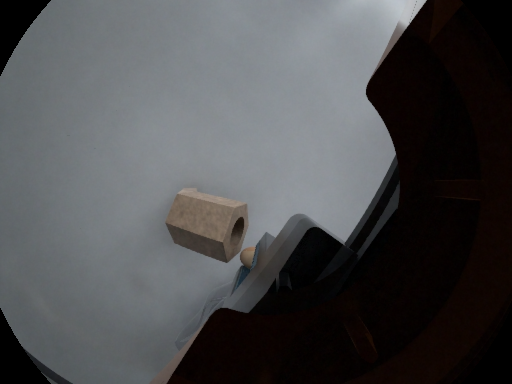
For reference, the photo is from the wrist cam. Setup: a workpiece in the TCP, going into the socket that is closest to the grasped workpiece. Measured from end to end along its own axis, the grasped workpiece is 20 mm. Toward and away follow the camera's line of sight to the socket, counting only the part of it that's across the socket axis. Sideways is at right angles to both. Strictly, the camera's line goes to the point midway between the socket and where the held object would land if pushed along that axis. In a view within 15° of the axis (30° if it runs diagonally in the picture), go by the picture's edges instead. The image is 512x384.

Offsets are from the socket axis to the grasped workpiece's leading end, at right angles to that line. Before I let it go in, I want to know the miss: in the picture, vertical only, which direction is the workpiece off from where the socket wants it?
Down

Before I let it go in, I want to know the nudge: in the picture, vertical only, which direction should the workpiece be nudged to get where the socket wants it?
Up

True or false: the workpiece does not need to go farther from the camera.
True

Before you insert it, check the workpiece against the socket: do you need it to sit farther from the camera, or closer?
Closer

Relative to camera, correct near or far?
Near
